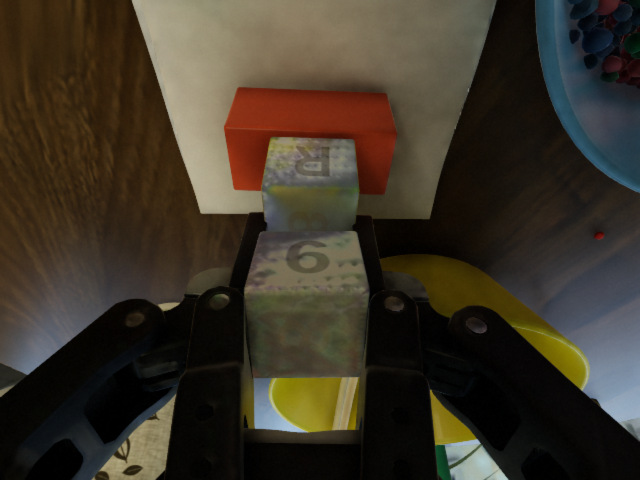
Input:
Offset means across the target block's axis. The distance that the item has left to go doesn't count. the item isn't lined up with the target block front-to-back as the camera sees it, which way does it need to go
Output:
forward, toward the camera

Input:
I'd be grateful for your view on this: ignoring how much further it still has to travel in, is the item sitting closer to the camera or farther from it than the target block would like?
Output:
farther

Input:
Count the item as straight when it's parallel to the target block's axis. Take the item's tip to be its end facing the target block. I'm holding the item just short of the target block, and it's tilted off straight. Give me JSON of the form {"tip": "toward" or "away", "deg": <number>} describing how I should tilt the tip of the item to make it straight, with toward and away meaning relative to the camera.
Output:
{"tip": "toward", "deg": 17.3}

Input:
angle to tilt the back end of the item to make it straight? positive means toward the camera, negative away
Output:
-17.3°

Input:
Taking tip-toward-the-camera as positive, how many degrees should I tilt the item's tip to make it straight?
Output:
17.3 degrees
